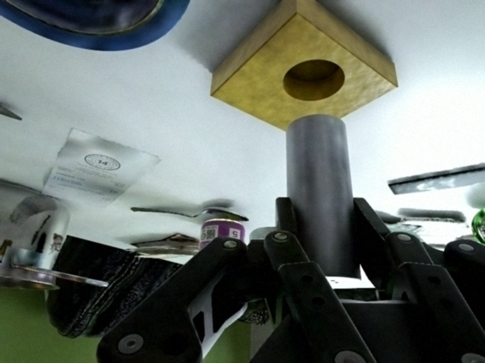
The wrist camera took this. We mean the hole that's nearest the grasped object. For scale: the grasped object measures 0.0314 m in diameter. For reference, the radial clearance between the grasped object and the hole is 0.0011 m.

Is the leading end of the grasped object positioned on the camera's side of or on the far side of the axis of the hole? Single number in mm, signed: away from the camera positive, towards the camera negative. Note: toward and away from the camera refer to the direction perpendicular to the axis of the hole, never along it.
6.2
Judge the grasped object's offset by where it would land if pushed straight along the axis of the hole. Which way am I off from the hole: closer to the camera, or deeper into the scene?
Deeper into the scene.
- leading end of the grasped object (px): (315, 131)
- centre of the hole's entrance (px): (313, 81)
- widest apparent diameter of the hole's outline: 62 px
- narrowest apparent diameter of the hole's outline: 41 px
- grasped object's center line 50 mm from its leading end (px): (320, 220)
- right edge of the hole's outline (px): (344, 78)
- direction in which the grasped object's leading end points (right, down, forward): [0.04, -0.91, 0.41]
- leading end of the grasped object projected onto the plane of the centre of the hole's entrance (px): (313, 89)
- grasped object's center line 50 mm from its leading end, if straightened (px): (319, 220)
